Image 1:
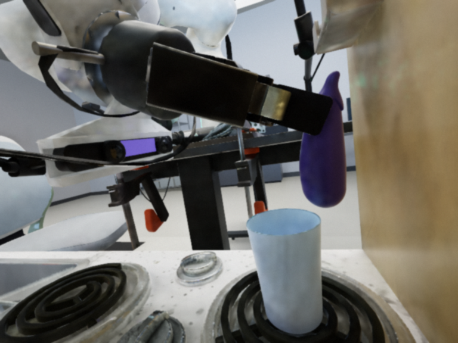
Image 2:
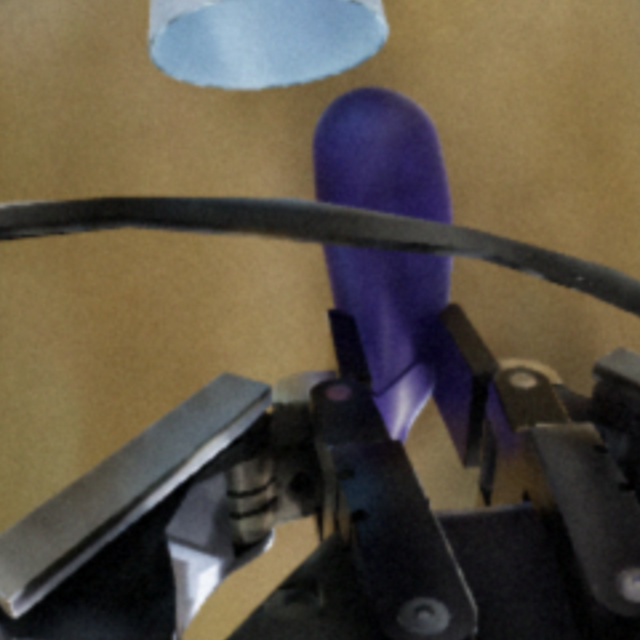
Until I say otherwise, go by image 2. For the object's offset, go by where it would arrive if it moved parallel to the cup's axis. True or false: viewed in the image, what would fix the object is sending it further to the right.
False

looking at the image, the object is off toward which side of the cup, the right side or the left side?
the right side

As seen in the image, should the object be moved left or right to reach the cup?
Left

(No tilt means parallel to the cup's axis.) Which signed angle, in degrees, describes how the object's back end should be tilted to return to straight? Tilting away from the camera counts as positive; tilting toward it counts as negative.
-5°

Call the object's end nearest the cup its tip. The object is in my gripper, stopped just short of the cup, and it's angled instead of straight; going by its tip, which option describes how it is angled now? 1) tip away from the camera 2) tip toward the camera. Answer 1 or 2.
2

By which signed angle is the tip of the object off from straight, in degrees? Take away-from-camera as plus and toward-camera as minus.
-5°

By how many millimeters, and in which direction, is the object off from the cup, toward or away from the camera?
28.7 mm away from the camera

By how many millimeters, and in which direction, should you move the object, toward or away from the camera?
28.7 mm toward the camera

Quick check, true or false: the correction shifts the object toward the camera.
True
